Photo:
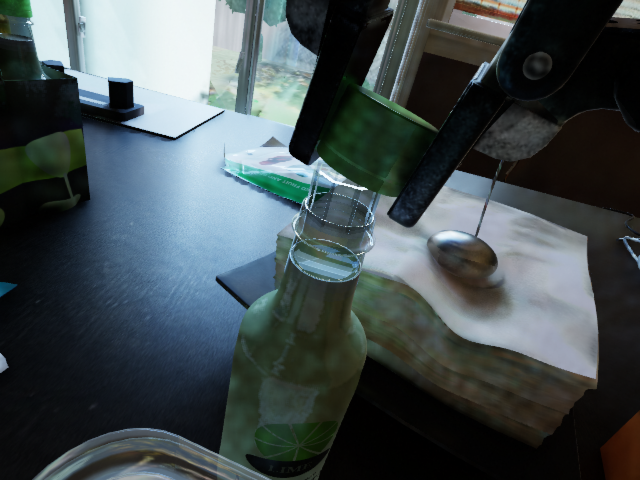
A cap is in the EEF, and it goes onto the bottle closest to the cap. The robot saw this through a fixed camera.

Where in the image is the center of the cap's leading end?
(360, 170)
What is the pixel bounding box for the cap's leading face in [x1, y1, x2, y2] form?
[315, 146, 402, 197]
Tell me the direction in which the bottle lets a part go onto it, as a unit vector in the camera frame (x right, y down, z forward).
[-0.22, 0.83, 0.51]
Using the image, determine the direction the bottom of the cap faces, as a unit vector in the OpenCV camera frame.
[-0.43, 0.79, 0.44]
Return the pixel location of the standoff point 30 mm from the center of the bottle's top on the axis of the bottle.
(382, 55)
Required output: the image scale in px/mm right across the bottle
3.6
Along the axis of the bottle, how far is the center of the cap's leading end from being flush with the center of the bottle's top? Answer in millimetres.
2.9 mm
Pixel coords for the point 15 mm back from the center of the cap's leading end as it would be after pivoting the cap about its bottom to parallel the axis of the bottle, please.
(376, 113)
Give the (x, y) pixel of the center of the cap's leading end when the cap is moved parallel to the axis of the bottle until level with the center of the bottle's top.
(357, 180)
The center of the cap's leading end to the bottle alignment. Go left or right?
left
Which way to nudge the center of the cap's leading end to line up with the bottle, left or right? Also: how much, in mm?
left, 2.4 mm
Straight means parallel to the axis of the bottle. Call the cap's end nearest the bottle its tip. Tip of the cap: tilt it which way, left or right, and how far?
12.5° to the right
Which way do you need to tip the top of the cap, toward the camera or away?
toward
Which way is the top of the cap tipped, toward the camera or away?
away
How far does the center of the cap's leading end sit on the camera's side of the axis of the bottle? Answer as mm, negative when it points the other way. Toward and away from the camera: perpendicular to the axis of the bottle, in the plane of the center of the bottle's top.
3.9
